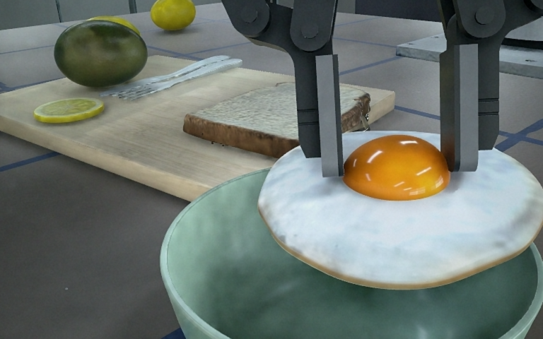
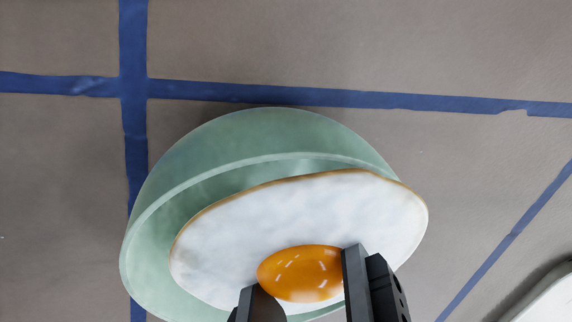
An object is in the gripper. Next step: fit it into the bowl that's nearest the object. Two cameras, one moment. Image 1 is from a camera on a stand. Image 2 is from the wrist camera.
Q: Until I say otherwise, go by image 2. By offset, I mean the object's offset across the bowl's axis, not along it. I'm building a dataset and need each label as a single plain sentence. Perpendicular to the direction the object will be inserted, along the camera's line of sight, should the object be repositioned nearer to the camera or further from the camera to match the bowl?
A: It should be repositioned further from the camera.
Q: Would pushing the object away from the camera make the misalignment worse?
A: No
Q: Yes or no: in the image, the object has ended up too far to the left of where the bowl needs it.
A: No
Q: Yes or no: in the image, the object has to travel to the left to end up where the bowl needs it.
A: Yes
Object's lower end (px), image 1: (395,196)
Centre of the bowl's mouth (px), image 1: (343,233)
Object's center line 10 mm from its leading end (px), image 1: (396,170)
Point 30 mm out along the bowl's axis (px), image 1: (346,150)
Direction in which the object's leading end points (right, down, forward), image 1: [0.09, 0.88, 0.47]
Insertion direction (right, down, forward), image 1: [0.03, 0.91, 0.42]
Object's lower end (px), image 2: (304,247)
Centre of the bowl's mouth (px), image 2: (275,261)
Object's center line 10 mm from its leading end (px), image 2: (309,272)
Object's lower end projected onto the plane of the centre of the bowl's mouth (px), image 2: (299,229)
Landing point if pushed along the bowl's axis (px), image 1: (393,217)
